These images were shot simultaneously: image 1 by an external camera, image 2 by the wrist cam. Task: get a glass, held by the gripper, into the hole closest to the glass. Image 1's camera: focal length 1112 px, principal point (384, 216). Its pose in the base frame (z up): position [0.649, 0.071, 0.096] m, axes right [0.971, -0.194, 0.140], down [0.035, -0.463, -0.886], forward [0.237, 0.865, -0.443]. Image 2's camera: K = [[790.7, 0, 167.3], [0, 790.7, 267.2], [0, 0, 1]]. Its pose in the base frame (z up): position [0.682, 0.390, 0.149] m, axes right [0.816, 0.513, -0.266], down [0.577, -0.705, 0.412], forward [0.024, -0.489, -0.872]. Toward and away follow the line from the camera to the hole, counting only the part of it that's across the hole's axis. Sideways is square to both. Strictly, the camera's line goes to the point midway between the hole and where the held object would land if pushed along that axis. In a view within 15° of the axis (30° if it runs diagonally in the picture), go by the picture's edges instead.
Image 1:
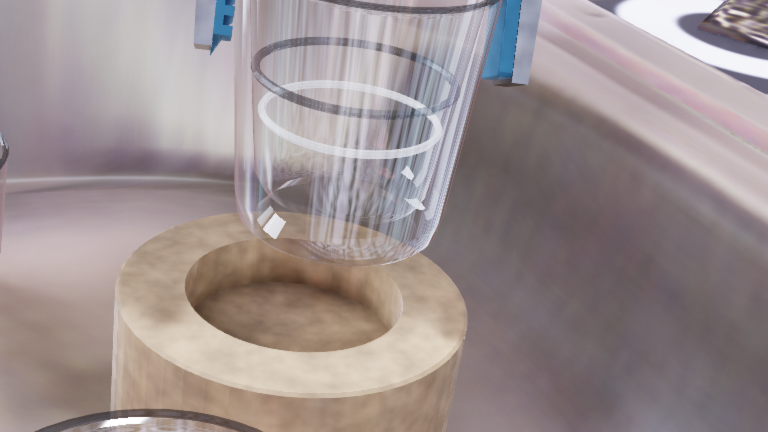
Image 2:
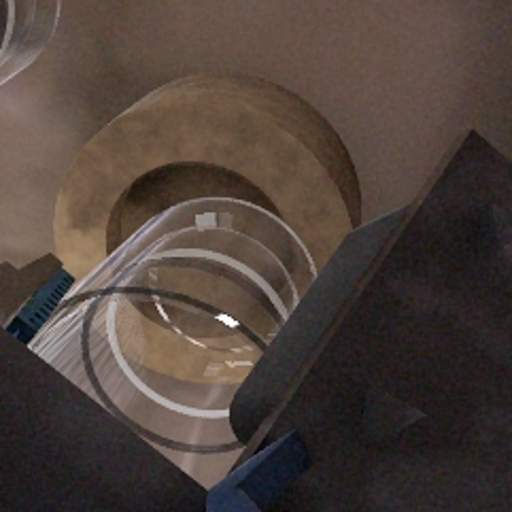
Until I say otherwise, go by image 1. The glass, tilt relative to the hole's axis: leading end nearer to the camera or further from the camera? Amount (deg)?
0°
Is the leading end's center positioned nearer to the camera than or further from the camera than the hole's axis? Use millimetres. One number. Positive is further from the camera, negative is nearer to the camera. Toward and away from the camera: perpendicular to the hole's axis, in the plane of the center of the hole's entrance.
7.3
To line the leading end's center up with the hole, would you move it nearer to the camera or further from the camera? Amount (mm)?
nearer, 7.3 mm
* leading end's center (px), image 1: (336, 219)
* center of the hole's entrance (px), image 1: (295, 290)
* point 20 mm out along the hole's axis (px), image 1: (304, 215)
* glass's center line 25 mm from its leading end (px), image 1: (350, 121)
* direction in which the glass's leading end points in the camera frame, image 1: [-0.14, 0.88, 0.45]
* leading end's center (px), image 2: (222, 285)
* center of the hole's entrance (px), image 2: (196, 254)
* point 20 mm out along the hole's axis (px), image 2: (177, 286)
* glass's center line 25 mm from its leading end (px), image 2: (198, 334)
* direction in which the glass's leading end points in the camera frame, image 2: [0.27, -0.41, 0.87]
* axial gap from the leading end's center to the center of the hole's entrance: 16.3 mm
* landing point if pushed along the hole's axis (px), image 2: (235, 258)
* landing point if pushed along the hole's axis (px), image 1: (328, 278)
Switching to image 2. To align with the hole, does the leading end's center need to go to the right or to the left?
left
